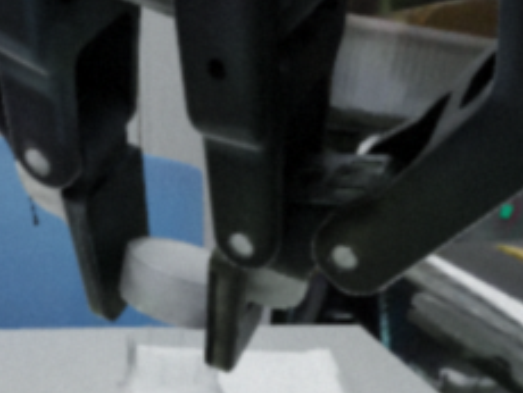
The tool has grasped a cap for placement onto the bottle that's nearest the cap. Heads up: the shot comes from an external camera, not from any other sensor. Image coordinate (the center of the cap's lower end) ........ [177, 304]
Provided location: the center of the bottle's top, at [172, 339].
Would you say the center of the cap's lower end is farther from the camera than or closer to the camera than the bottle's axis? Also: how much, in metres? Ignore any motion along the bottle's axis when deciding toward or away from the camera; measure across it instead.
Farther, 0.0030 m
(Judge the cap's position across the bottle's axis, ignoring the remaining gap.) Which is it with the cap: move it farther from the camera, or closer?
Move it closer to the camera, 3.0 mm.
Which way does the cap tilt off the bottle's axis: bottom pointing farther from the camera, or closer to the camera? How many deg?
Farther, 2 degrees
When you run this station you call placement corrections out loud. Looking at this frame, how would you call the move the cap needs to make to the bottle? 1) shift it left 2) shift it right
1
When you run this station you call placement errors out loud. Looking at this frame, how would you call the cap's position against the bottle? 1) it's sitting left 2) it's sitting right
2
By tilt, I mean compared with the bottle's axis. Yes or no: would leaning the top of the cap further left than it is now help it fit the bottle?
yes
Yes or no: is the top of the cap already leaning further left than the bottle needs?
no
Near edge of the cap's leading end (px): [176, 328]
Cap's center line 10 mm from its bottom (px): [186, 266]
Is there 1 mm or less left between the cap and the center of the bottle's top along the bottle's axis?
No
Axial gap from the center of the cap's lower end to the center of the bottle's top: 0.0083 m
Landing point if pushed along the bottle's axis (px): [176, 335]
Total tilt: 11 degrees
